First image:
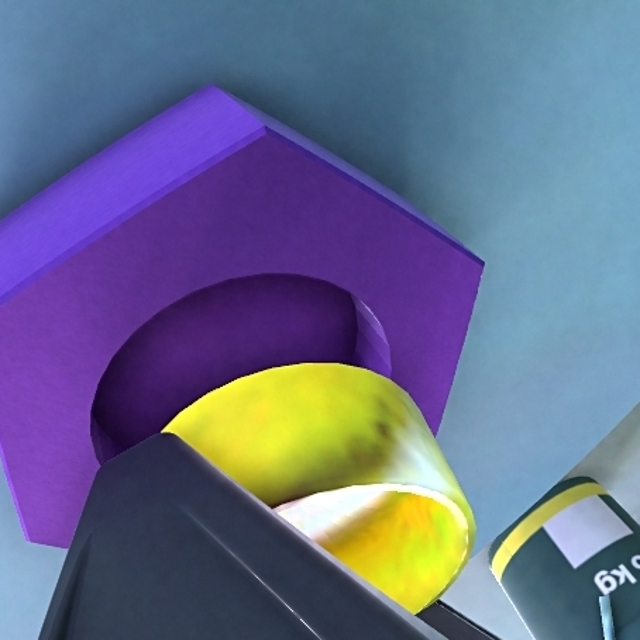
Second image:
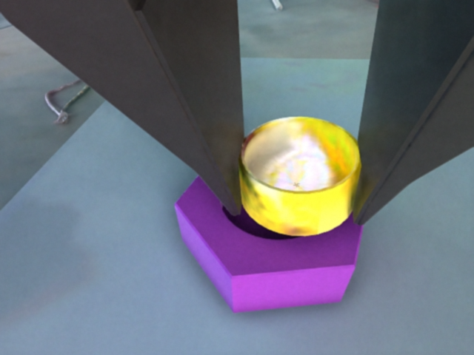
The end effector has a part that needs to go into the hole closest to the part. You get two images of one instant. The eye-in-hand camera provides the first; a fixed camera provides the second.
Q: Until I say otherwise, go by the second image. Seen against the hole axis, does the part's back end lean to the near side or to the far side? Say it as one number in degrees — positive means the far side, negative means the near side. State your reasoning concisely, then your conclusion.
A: If it were straight, the part would be seen about 46° from end-on
It's seen about 43° from end-on
Its back end leans 46 - 43 = 3° to the near side, so its leading end points to the far side
So: -3
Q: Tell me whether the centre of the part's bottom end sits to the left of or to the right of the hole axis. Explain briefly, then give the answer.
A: Leading end at [296, 190], hole at [274, 194]
Gap along the axis ≈ 5.8 mm
Pushed straight in, it lands at [294, 202]
Its miss has a component of 20.7 px right
Scale that way ≈ 2.81 px/mm
Offset = 20.7 / 2.81 = 7.4 mm
So: right
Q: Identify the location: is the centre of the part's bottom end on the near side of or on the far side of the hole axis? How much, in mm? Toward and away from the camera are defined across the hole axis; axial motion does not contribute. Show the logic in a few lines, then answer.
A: The second image: leading end at [296, 190], hole at [274, 194]
The first image: leading end at [284, 479], hole at [249, 413]
Let g be the gap along the axis, d the offset away from the second image's camera, and s the offset to the right in the second image
s ≈ 7.4 mm
In the second image it looks 2.2 mm out along the axis: 0.71 g + 0.71 d - 0.03 s = 2.2
In the first image it looks 9.6 mm out along the axis: 0.7 g - 0.27 d + 0.66 s = 9.6
Solving: g = 5.8 mm, d = -2.4 mm
So: 2.4 mm to the near side
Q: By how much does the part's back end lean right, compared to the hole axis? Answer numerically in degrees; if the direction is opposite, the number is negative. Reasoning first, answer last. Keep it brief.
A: Leading end at [296, 190]
10 mm back along its center line: [297, 169]
If it were straight, that would be at [299, 168]
The difference has a component of 2.0 px left
At about 3.18 px/mm, that's 2.0 / 3.18 = 0.6 mm
Its back end leans asin(0.6 / 10) = 3° that way, so its leading end points right
So: -3
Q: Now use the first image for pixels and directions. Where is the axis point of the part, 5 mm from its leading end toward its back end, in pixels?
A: [294, 507]
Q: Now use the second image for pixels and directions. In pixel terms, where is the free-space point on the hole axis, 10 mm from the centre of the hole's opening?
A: [276, 174]
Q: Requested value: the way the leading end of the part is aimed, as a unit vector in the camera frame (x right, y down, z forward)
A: [0.10, 0.71, 0.70]
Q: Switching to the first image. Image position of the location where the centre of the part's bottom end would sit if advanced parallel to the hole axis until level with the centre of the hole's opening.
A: [269, 448]
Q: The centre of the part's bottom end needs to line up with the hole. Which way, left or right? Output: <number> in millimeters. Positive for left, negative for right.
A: +0.5
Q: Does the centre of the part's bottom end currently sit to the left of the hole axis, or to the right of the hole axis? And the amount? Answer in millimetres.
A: 0.5 mm right
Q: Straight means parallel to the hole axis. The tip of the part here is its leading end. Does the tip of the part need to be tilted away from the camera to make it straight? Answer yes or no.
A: no
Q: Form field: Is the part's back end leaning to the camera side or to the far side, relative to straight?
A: The back end leans 2° to the camera side.
